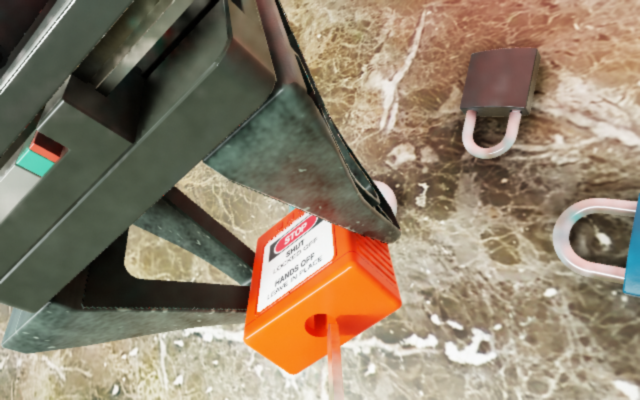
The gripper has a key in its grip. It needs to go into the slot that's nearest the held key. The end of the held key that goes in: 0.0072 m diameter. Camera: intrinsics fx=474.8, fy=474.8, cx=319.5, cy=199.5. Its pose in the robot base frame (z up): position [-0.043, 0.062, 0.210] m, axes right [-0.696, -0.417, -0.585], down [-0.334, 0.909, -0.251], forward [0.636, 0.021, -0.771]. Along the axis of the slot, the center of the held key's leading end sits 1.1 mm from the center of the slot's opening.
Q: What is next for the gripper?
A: Swing the key's back end 4 deg away from the viewer, pivoting on its leading end. Shift the key 0.003 m to the left. Then guide it straight in.

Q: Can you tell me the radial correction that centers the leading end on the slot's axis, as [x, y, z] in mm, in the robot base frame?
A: [1.9, 1.7, 1.4]

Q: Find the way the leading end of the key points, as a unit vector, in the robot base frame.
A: [0.73, -0.39, -0.56]

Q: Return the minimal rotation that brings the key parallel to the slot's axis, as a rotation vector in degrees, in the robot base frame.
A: [-3, -2, -2]

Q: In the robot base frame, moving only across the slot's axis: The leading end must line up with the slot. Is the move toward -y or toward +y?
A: +y
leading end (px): (332, 326)
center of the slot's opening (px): (320, 325)
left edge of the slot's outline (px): (304, 326)
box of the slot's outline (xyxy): [304, 313, 337, 337]
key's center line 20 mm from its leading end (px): (336, 391)
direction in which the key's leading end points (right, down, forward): [-0.02, -0.46, 0.89]
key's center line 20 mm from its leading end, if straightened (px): (336, 395)
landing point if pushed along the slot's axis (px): (332, 323)
